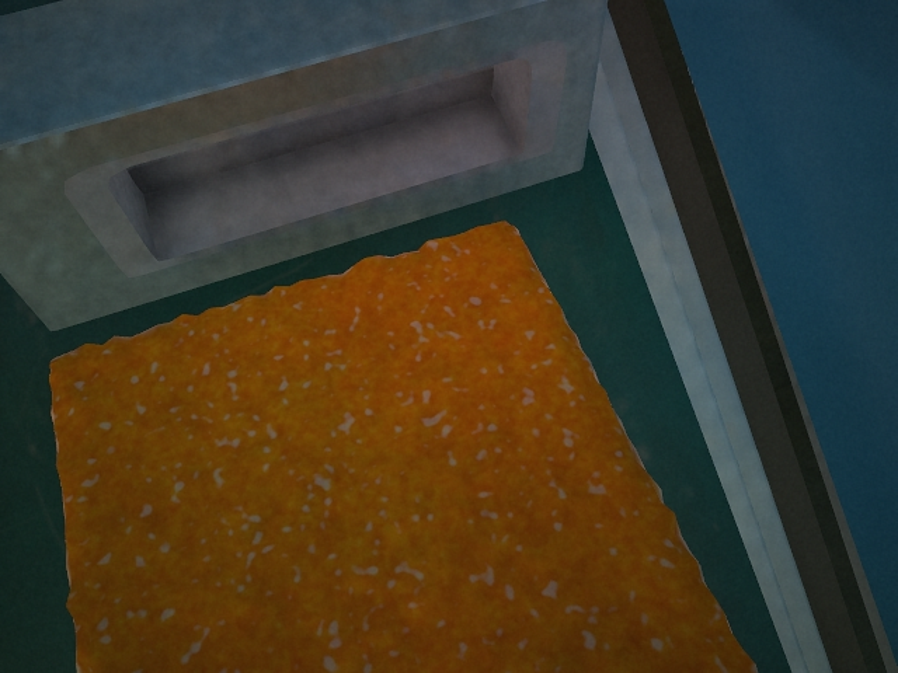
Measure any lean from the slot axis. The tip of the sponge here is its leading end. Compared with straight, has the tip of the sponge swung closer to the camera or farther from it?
farther

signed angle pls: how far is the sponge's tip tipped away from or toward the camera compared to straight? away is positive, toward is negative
+4°

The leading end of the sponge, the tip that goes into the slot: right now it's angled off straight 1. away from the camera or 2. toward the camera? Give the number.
1

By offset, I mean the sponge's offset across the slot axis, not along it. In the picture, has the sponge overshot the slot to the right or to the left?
It has overshot to the left.
